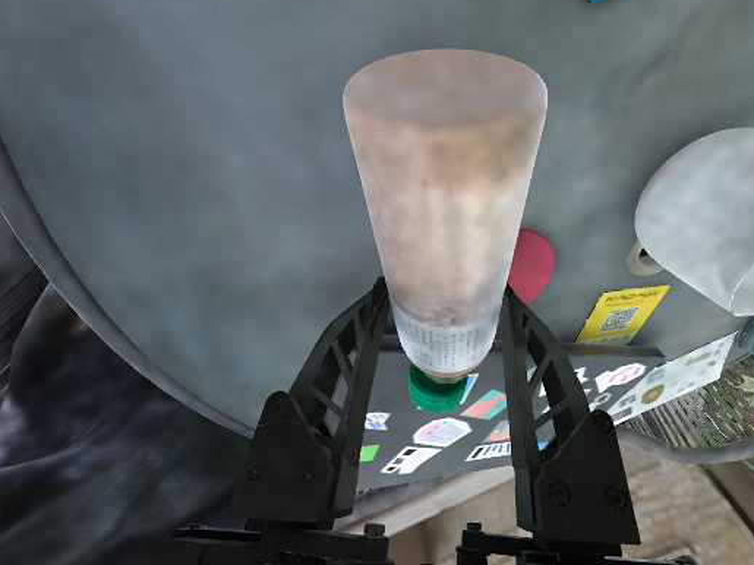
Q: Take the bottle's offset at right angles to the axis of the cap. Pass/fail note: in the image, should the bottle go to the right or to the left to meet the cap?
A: To the left

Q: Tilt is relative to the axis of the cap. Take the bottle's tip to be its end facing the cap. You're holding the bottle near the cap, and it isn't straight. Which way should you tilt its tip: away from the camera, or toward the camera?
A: toward

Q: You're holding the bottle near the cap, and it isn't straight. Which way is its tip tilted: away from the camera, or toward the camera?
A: away

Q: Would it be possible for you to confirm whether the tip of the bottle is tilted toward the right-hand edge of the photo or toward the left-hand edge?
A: It is tilted toward the right-hand edge.

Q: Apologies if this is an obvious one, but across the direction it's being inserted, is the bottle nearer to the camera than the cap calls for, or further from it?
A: nearer
